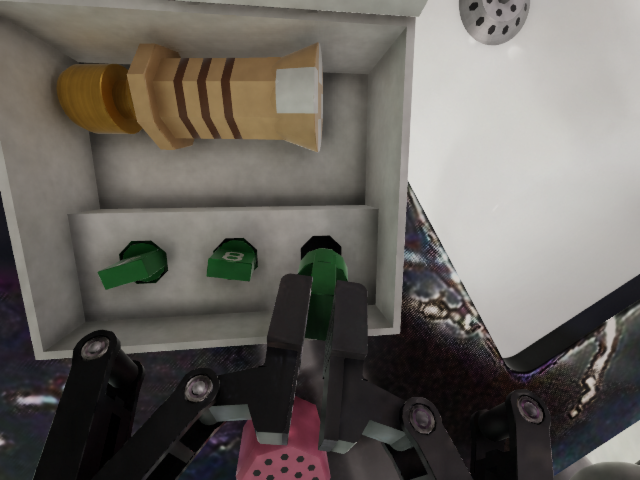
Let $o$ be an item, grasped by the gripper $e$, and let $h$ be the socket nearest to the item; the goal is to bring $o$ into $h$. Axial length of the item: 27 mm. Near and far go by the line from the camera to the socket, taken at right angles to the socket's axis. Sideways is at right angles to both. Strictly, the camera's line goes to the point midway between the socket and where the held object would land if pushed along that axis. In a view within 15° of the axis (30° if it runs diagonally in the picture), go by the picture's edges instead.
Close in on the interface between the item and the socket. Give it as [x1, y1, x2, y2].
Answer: [230, 200, 390, 360]
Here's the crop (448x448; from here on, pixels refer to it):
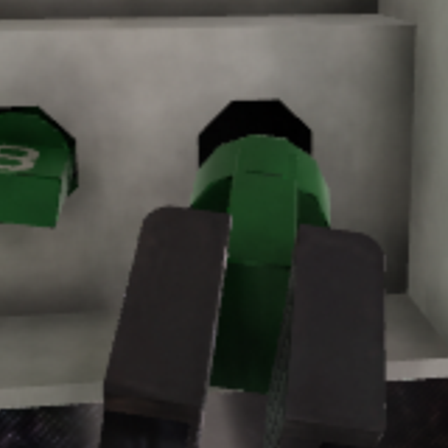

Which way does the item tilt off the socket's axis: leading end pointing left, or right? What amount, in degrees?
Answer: 16° right

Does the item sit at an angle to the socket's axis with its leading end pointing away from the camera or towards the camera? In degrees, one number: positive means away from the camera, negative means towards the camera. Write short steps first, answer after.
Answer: Leading end at (261, 185)
20 mm back along its center line: (251, 285)
If it were straight, that would be at (289, 240)
The difference has a component of 25.7 px away from the camera
At about 9.24 px/mm, that's 25.7 / 9.24 = 2.8 mm
Its tail end leans asin(2.8 / 20) = 8° that way, so its leading end points towards the camera
=> -8

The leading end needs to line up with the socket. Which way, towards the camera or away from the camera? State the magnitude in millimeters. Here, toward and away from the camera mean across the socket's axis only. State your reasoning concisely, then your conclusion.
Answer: Leading end at (261, 185), socket at (255, 157)
Gap along the axis ≈ 25.3 mm
Pushed straight in, it lands at (238, 140)
Its miss has a component of 22.9 px towards the camera
Scale that way ≈ 6.27 px/mm
Offset = 22.9 / 6.27 = 3.7 mm
=> 3.7 mm away

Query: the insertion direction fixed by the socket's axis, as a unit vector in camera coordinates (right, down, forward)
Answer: [-0.13, -0.19, 0.97]

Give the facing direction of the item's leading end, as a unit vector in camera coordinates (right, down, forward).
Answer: [0.06, -0.43, 0.90]

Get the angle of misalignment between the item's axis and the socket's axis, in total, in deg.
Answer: 18
